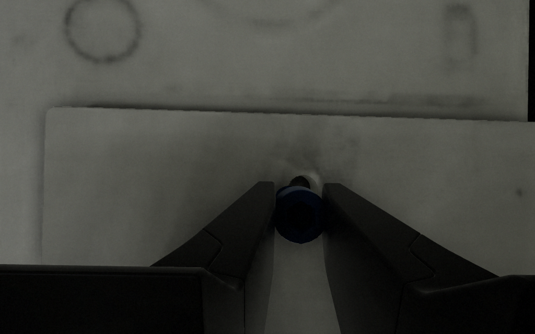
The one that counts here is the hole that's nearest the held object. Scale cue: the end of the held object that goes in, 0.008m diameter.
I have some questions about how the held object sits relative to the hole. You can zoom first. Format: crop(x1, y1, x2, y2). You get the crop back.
crop(250, 140, 360, 250)
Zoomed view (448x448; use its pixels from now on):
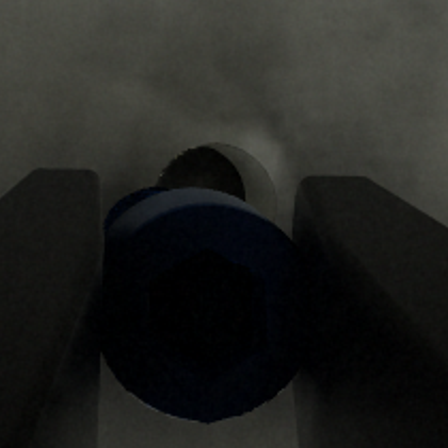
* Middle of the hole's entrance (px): x=214, y=205
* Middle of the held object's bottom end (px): x=154, y=242
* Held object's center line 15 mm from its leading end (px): x=179, y=276
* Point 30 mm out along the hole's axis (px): x=292, y=226
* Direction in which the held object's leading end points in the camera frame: [-0.06, -0.07, 1.00]
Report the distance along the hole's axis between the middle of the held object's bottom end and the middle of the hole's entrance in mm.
Unclear from nearly end-on: about 0 to 5 mm. A look from the side would settle it.
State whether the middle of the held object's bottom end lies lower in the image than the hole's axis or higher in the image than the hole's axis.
Lower
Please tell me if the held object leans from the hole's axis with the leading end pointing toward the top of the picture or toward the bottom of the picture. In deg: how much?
5° up
